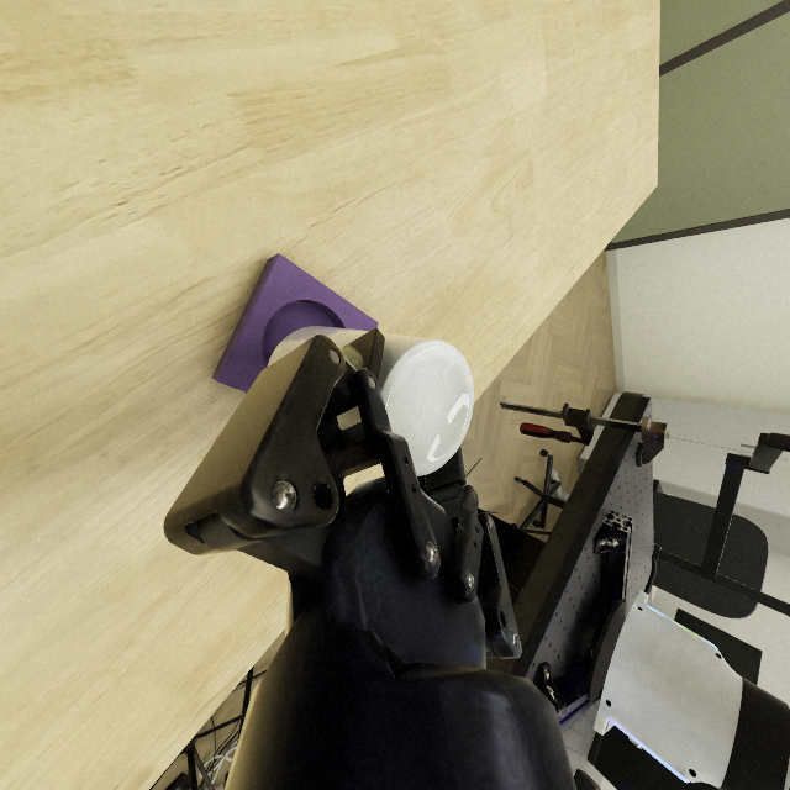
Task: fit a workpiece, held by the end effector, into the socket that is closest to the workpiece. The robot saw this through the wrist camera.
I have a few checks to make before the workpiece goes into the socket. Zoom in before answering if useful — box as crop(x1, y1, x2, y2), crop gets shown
crop(160, 200, 520, 560)
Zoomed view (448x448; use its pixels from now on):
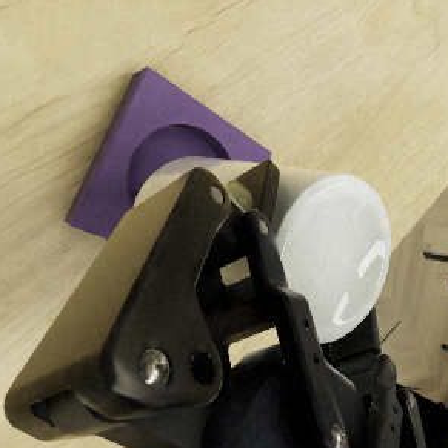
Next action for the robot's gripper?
Move the workpiece 26 mm up in the image and 8 mm away from the camera. Then slide it straight in.
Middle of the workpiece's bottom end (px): x=197, y=222
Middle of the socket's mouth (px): x=185, y=183
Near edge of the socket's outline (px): x=126, y=170
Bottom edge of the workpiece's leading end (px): x=186, y=286
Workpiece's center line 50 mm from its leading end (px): x=238, y=233
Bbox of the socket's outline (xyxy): [126, 124, 235, 238]
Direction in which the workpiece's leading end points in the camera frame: [-0.64, -0.16, 0.75]
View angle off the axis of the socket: 24°
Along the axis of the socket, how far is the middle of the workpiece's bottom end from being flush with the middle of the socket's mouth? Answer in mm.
Hard to tell at this size: about 40 to 71 mm. A closer look would settle it.
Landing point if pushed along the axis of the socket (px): x=169, y=214
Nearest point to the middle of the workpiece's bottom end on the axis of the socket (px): x=215, y=186
